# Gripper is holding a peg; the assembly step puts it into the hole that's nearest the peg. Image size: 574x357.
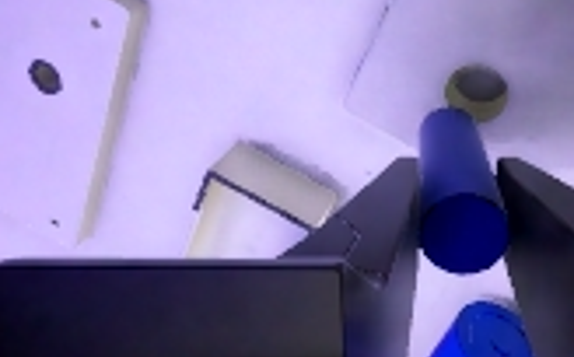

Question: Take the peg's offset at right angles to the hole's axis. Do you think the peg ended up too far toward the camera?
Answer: No

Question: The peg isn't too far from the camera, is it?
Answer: Yes, it is.

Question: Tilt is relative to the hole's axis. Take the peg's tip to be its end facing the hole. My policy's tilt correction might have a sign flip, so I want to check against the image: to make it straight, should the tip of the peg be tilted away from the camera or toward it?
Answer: The tip should be tilted toward the camera.

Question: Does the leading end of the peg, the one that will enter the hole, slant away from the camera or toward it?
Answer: away

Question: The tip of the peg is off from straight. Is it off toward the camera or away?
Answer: away

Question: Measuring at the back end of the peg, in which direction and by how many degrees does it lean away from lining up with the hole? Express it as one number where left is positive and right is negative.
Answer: -10°

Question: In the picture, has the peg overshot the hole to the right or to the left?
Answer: It has overshot to the left.

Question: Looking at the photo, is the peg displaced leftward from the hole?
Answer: Yes

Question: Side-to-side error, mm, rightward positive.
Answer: -4 mm
